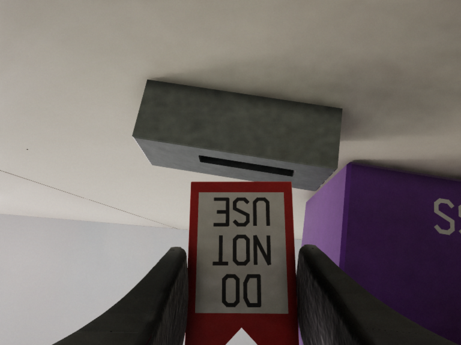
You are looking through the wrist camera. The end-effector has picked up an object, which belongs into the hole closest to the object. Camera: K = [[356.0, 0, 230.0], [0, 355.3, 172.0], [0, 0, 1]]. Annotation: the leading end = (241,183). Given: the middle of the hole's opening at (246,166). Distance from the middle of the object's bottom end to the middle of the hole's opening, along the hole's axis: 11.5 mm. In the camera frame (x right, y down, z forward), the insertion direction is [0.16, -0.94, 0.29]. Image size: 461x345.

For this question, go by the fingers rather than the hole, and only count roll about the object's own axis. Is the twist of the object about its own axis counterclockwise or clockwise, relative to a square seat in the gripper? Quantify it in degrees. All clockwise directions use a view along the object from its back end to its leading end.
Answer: Counterclockwise, 1.5 degrees
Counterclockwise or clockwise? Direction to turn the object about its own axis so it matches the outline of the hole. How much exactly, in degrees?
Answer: Clockwise, 1.5 degrees
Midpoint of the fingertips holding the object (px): (241,270)
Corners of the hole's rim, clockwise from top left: (198,155), (296,170), (292,176), (200,161)
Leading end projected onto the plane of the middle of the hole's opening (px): (245,153)
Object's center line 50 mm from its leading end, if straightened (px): (216,330)
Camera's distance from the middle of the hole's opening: 14.7 cm
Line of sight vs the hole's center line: 71.7 degrees
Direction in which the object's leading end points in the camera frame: [0.01, -0.96, 0.28]
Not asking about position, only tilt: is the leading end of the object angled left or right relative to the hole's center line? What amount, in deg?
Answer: Left, 9.2 degrees
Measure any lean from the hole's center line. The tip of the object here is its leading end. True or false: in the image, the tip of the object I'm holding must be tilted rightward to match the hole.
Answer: True
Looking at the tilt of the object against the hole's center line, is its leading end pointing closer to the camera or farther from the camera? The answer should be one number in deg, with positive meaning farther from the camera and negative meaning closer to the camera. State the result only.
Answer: -0.5
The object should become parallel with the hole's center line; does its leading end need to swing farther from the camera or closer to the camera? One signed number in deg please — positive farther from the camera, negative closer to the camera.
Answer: 0.5
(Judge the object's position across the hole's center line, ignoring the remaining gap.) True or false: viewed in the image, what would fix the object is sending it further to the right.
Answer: True
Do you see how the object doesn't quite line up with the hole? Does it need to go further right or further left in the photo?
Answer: It needs to go further right.
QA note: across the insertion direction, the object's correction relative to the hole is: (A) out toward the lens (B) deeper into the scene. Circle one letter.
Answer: B
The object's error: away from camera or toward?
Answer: Toward the camera.
